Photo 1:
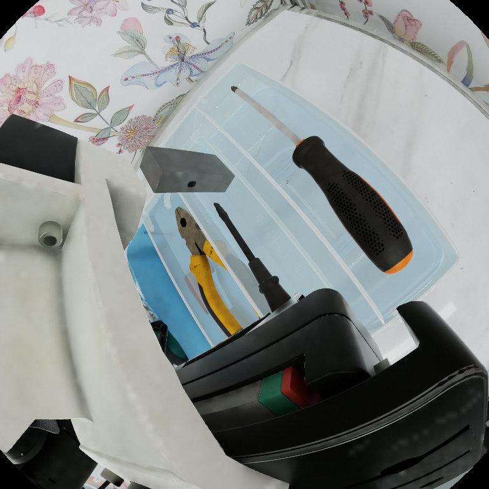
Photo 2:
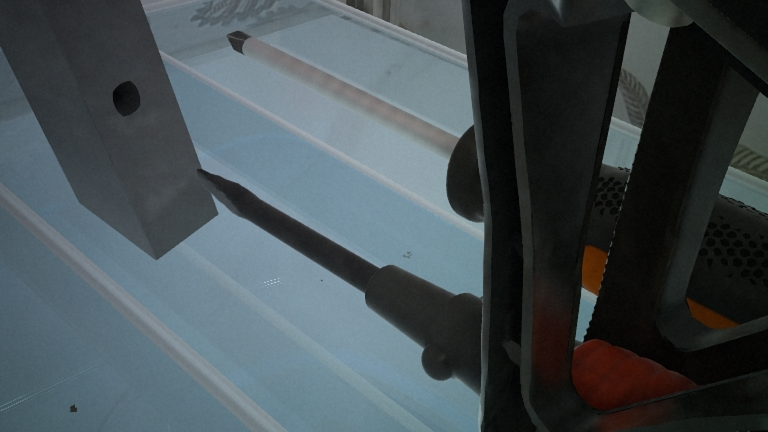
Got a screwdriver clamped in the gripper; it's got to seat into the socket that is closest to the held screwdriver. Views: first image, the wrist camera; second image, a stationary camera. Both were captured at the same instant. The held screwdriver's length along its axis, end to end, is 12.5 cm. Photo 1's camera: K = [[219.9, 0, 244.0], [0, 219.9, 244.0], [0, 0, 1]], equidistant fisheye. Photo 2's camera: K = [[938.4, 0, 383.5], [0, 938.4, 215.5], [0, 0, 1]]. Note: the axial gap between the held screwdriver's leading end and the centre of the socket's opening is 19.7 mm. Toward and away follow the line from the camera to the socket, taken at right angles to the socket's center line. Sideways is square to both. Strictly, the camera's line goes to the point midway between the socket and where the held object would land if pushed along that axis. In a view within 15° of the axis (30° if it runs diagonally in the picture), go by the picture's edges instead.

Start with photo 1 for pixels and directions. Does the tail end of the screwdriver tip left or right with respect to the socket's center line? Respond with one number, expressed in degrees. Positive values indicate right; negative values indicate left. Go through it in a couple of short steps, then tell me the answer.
Leading end at (215, 203)
50 mm back along its center line: (254, 262)
If it were straight, that would be at (259, 260)
The difference has a component of 5.8 px left
At about 1.69 px/mm, that's 5.8 / 1.69 = 3.4 mm
Its tail end leans asin(3.4 / 50) = 4° that way, so its leading end points right
So: -4
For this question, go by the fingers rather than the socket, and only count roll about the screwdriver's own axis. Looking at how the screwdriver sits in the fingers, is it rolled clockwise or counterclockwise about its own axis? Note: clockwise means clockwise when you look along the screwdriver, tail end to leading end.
Counterclockwise
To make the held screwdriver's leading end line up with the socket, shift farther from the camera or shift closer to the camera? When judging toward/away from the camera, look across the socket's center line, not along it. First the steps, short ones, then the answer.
Photo 1: leading end at (215, 203), socket at (191, 184)
Photo 2: leading end at (200, 177), socket at (126, 98)
Let g be the gap along the axis, d the offset away from photo 1's camera, and s the offset to the right in photo 1
s ≈ 5.1 mm
In photo 1 it looks 20.1 mm out along the axis: 0.77 g + 0.64 d - 0.01 s = 20.1
In photo 2 it looks 5.4 mm across the axis (down is positive): 0.93 d - 0.37 s = 5.4
Solving: g = 19.7 mm, d = 7.8 mm
So: Closer
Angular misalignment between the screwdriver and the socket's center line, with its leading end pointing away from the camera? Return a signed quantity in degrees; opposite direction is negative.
3
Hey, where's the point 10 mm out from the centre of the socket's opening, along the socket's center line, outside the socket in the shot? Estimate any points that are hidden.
(198, 193)
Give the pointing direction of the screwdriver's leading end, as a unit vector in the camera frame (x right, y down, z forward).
[-0.51, -0.78, 0.37]
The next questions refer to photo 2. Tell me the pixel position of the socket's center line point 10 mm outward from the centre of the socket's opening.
(157, 117)
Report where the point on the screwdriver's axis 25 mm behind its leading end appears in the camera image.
(284, 228)
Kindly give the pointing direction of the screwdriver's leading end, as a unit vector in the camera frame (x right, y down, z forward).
[-0.68, -0.36, 0.64]
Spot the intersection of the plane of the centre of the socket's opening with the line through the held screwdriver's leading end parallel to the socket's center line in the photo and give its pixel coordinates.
(139, 138)
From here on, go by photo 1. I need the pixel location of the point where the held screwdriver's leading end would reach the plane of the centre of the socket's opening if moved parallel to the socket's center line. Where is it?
(201, 185)
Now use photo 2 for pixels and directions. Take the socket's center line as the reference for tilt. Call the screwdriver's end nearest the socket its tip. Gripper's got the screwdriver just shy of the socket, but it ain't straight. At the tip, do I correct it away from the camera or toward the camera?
Toward
